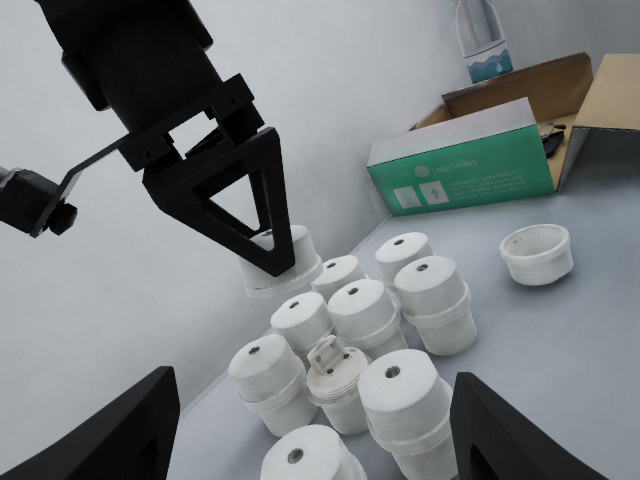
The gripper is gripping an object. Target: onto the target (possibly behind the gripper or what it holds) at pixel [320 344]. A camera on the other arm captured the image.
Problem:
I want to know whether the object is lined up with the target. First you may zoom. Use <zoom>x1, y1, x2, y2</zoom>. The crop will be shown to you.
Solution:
<zoom>200, 210, 370, 380</zoom>
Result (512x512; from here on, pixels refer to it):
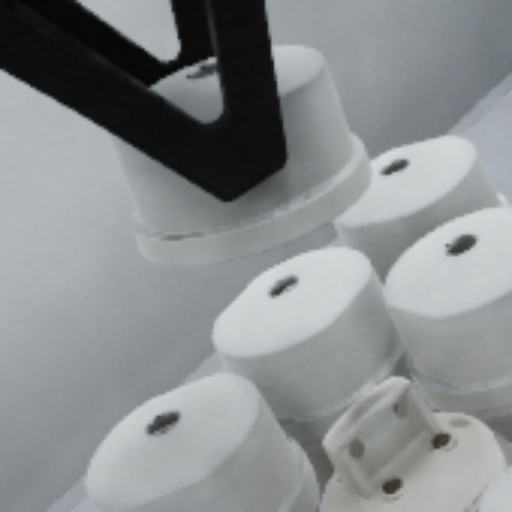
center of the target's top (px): (362, 405)
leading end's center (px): (256, 207)
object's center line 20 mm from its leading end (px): (225, 120)
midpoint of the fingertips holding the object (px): (232, 147)
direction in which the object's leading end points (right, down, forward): [0.29, 0.91, 0.29]
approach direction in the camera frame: [0.41, 0.85, 0.34]
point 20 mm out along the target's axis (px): (324, 333)
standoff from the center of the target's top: 52.1 mm
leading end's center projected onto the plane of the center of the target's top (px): (360, 401)
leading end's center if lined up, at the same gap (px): (258, 210)
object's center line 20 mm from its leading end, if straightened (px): (213, 127)

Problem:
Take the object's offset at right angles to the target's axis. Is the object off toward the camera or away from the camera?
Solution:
away from the camera

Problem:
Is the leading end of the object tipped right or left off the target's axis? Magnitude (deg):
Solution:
8.3 degrees left
